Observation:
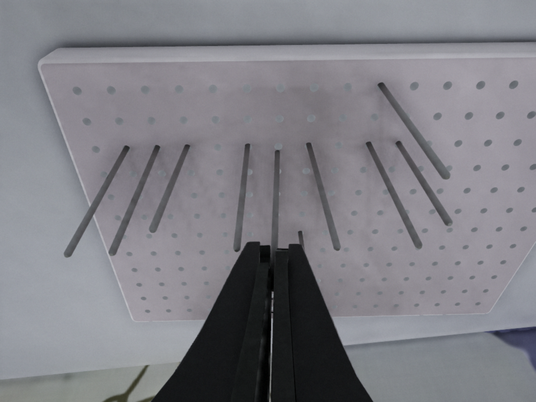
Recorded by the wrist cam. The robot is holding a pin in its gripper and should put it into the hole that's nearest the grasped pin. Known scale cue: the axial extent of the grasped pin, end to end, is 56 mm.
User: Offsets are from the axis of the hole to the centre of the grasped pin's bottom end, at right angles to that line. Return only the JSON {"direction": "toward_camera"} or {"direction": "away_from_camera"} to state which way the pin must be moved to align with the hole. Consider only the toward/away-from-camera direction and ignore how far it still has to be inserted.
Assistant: {"direction": "toward_camera"}
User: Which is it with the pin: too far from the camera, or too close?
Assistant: Too far from the camera, 1.6 mm.
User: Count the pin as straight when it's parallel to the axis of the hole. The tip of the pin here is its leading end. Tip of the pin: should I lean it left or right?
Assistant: Left.
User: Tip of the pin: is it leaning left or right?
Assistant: Right.
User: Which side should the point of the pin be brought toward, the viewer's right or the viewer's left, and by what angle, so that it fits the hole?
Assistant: The viewer's left, 3.5°
